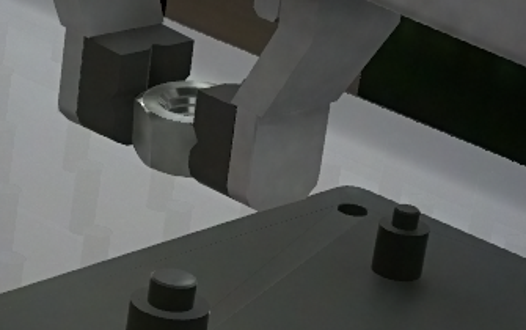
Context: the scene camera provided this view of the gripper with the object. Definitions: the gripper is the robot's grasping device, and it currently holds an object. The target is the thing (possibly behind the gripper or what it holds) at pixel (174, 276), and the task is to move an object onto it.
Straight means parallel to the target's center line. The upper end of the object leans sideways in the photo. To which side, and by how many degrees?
Left, 4°
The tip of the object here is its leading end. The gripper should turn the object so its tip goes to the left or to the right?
So the tip goes to the left.
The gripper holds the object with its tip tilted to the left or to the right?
The tip is tilted to the right.
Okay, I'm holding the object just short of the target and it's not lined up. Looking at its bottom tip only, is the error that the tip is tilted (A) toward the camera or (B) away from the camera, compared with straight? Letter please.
B
